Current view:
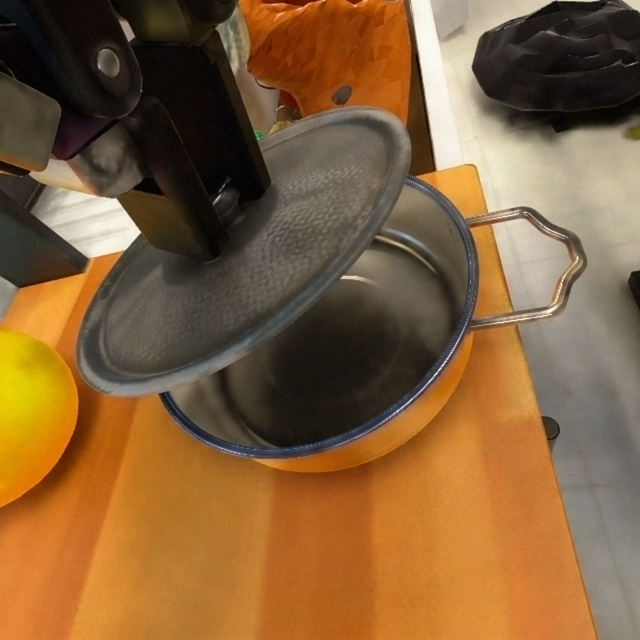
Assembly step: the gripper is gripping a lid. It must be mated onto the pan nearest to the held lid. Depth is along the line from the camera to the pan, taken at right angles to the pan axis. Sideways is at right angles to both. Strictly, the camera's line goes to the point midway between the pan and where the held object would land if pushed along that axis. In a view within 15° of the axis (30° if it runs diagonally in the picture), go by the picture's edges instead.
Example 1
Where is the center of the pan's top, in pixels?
[295, 283]
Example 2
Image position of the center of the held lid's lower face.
[231, 233]
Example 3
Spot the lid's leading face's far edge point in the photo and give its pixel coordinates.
[204, 184]
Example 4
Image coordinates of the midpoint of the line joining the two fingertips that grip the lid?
[218, 218]
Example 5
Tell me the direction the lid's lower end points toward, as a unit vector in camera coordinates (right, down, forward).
[0.49, 0.61, 0.62]
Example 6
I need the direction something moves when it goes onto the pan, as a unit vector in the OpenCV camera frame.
[0.34, 0.52, 0.78]
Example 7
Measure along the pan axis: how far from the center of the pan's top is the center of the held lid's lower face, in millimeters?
20 mm
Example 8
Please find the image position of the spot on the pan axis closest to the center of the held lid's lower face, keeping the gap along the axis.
[263, 234]
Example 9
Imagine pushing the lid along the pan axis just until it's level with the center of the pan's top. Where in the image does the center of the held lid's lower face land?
[266, 279]
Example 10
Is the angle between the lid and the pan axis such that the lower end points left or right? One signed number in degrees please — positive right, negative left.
3.7
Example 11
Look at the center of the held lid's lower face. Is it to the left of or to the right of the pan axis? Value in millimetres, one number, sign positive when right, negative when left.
-7
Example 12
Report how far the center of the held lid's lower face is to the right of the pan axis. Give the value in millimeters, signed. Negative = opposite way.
-7
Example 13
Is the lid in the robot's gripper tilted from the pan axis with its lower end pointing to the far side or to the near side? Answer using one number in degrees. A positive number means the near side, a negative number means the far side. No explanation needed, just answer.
13.0
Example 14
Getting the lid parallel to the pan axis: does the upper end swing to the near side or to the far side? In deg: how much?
near side, 13.0°
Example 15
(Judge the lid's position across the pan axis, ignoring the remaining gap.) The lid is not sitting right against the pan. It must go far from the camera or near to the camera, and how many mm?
Near to the camera, by 8 mm.
